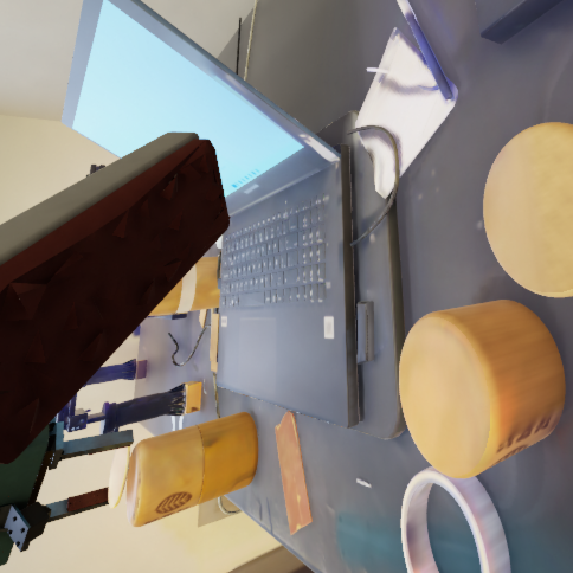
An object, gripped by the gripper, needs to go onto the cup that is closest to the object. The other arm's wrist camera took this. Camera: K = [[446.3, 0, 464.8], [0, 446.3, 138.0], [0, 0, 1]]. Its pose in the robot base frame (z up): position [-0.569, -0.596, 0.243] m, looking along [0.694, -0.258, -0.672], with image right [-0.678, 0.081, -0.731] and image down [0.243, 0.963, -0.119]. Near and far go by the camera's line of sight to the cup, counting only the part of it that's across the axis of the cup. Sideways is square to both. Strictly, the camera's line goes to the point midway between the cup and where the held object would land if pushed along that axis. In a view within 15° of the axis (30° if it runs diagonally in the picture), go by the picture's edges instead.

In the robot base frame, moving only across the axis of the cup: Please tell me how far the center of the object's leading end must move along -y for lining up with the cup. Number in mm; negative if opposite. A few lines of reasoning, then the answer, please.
Move down in the image ≈ 18.9 mm, along [-0.28, 0.96, 0.00]
Move farther from the camera ≈ -16.6 mm, along [0.96, 0.28, 0.00]
y: 18.9 × 0.96 + -16.6 × 0.28 = 13.5 mm
Answer: -13.5
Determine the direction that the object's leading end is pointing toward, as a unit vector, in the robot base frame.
[0.04, 0.11, -0.99]
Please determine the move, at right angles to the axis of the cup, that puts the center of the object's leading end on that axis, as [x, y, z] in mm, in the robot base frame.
[-21.2, 13.4, 0.0]
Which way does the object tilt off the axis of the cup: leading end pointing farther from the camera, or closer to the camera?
farther
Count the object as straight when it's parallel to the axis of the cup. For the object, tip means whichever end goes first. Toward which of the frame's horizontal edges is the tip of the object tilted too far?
Toward the bottom edge
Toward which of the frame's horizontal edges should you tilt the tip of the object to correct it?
Toward the top edge
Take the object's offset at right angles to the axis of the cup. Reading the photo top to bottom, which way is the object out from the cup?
Toward the top
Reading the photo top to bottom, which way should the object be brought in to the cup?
Toward the bottom
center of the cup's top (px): (131, 484)
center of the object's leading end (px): (120, 469)
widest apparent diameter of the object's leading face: 75 px
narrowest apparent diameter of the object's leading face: 15 px
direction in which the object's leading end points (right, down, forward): [0.71, 0.23, 0.67]
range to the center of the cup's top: 76.3 cm
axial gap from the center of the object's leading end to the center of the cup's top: 8.8 mm
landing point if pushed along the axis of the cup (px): (129, 466)
